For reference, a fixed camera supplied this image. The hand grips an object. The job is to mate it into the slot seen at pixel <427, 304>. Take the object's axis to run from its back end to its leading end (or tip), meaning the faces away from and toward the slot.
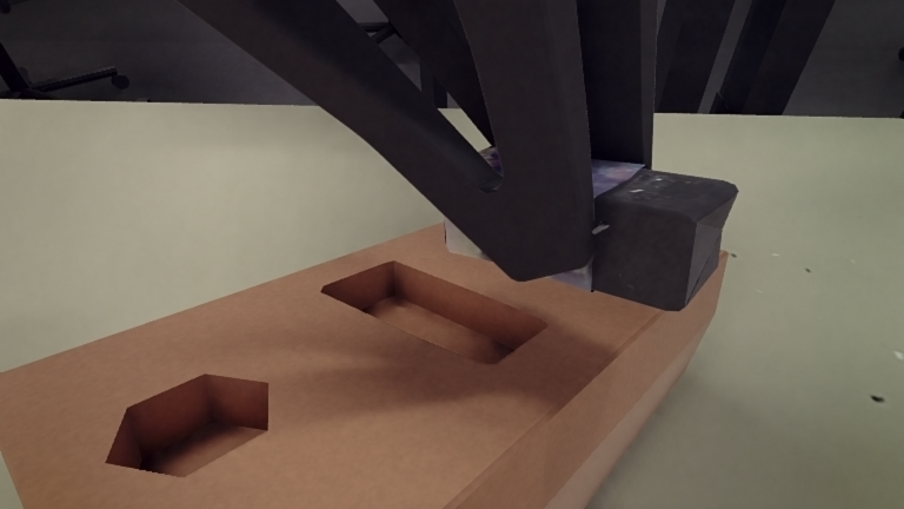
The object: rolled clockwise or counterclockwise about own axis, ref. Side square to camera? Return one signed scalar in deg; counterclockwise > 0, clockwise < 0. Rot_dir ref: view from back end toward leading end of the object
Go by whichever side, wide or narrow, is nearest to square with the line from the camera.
-30

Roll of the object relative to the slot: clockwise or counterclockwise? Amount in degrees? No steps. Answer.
0°

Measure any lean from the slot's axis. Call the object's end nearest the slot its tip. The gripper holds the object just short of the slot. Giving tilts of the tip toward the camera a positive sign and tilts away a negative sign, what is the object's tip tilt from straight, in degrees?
-4°

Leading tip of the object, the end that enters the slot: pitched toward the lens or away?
Away

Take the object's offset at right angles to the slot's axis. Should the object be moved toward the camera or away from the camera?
away from the camera

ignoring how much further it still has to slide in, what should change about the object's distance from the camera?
make it farther

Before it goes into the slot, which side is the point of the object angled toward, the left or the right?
It's angled toward the right.

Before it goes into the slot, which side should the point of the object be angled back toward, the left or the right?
It should be angled back toward the left.

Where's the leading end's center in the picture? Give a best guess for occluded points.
(568, 259)

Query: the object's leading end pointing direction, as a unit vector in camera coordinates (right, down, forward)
[0.07, 0.90, 0.43]

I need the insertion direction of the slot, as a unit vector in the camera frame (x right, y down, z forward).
[0.00, 0.93, 0.37]

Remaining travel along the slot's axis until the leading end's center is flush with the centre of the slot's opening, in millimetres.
14.6 mm

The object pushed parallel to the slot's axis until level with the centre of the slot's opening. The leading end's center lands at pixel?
(561, 337)
